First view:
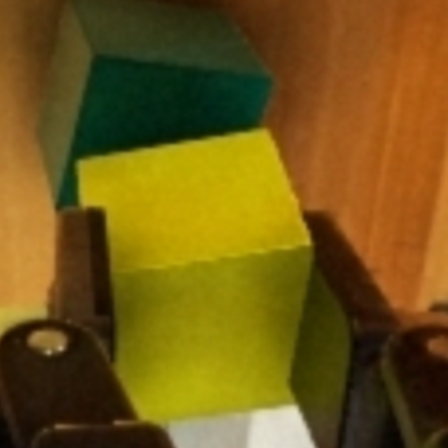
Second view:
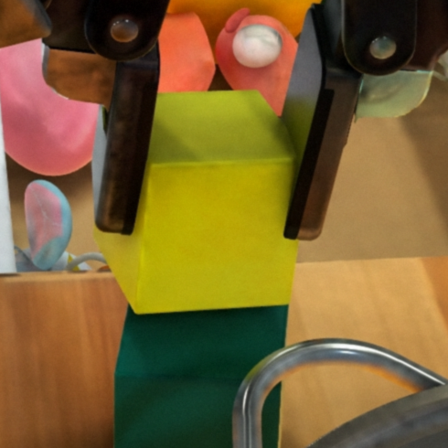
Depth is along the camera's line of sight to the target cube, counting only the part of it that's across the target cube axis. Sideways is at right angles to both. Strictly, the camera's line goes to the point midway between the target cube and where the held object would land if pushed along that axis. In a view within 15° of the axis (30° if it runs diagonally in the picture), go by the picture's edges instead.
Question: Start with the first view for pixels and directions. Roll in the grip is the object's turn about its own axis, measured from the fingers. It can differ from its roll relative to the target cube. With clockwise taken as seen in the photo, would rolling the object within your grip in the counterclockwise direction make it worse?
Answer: Yes

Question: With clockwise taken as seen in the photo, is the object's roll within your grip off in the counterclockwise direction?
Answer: Yes

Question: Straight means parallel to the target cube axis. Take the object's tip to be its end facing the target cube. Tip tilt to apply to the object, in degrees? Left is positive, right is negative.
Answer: +6°

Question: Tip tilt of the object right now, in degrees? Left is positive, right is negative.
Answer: -6°

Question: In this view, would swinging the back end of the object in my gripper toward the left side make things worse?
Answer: Yes

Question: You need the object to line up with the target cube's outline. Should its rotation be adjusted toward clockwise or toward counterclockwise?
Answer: It should be adjusted toward clockwise.

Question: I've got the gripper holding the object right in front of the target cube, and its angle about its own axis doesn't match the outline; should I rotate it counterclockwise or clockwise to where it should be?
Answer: Rotate it 22° clockwise.

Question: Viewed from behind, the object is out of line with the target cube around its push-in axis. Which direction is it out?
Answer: Counterclockwise

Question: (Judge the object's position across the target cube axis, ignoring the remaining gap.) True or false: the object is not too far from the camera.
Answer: False

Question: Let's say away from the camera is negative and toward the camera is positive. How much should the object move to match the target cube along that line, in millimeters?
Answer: +8 mm
